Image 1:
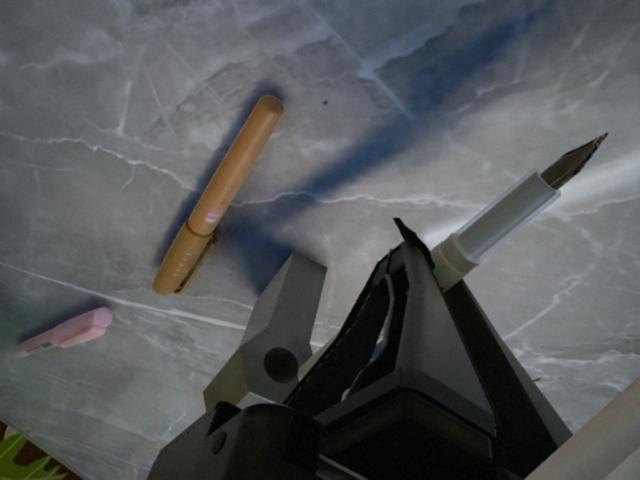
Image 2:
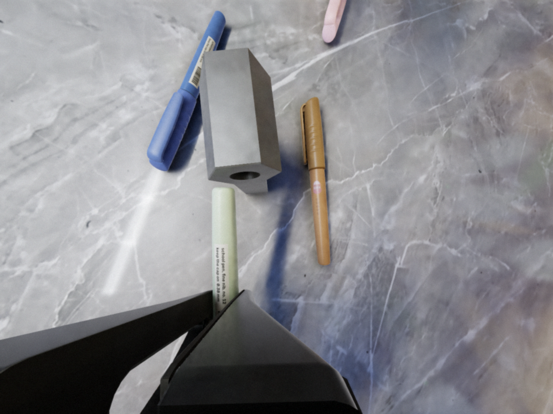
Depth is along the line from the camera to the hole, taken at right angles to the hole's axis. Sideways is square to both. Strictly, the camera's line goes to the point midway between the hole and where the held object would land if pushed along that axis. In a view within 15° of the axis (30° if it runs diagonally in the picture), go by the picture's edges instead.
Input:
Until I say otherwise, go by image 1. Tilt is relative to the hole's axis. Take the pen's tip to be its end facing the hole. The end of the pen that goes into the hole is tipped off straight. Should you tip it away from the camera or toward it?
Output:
away
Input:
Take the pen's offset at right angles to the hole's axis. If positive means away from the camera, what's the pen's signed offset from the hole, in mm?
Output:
+1 mm
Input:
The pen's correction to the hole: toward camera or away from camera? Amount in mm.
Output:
Toward camera, 1 mm.
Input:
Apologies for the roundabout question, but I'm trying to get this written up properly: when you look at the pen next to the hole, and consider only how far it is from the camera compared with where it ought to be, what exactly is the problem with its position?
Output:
It's too far from the camera
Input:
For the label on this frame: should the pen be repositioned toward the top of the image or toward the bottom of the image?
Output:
Top
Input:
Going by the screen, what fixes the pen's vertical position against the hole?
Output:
Bring it higher
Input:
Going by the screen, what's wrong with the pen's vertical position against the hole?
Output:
It's low
